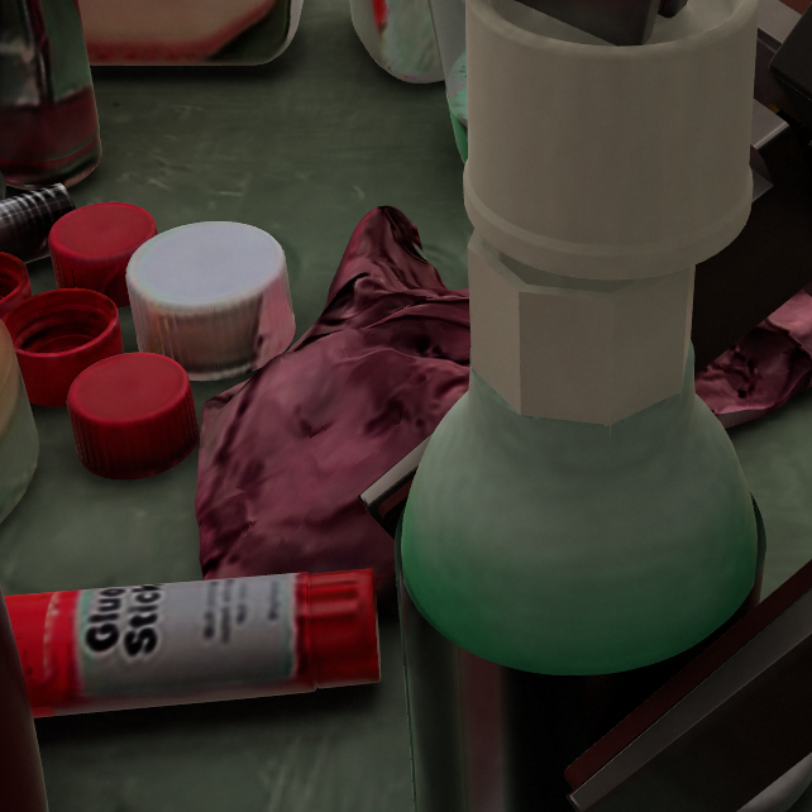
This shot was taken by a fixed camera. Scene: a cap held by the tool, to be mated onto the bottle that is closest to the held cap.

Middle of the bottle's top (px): (585, 232)
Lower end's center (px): (607, 204)
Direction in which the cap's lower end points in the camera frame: [-0.03, 0.82, 0.58]
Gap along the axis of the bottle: 2.9 mm
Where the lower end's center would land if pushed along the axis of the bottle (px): (607, 226)

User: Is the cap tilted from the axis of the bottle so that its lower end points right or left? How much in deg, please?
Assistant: 0°

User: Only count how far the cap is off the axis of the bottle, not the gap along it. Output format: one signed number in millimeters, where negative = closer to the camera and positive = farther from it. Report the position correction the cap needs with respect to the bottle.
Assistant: -1.2

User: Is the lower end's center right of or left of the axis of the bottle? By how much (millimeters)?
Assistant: 2.4 mm right

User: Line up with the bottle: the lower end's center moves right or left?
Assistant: Left
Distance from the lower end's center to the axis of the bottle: 2.7 mm
